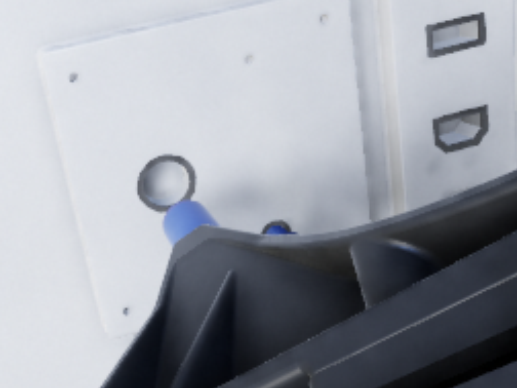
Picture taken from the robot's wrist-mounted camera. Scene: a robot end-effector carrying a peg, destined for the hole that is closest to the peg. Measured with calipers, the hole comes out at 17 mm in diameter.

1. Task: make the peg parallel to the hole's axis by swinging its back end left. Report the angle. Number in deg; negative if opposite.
-0.7
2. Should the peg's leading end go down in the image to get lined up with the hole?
No
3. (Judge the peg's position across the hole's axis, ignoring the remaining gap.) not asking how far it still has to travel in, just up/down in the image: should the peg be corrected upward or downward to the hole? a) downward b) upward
b
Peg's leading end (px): (186, 222)
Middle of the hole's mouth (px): (166, 184)
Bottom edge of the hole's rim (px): (166, 206)
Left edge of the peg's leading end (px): (162, 224)
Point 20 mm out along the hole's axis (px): (182, 204)
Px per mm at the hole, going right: 2.7
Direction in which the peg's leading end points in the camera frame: [-0.17, -0.23, 0.96]
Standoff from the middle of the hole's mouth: 21.4 mm
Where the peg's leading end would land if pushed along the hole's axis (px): (169, 199)
